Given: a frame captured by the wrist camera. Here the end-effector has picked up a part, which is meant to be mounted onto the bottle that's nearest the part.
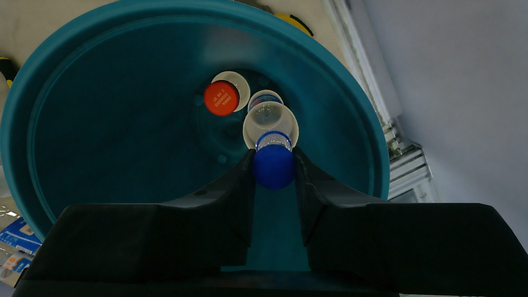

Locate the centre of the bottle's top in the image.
(275, 154)
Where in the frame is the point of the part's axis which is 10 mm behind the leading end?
(273, 170)
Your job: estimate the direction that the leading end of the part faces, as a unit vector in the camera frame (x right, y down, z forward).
[0.04, -0.37, 0.93]
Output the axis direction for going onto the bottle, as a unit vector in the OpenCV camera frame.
[-0.03, -0.38, 0.92]
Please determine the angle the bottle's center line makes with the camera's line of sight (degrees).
24.7°
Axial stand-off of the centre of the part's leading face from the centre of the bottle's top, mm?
15 mm
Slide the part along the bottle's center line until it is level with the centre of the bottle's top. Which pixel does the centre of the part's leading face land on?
(272, 155)
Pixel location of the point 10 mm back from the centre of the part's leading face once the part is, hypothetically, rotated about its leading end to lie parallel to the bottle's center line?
(274, 170)
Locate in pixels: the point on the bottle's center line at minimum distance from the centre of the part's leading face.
(276, 162)
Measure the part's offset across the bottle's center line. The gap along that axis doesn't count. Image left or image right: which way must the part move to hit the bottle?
Image right
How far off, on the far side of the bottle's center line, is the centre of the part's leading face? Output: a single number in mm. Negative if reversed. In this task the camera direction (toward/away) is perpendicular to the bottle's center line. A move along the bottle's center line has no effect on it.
0
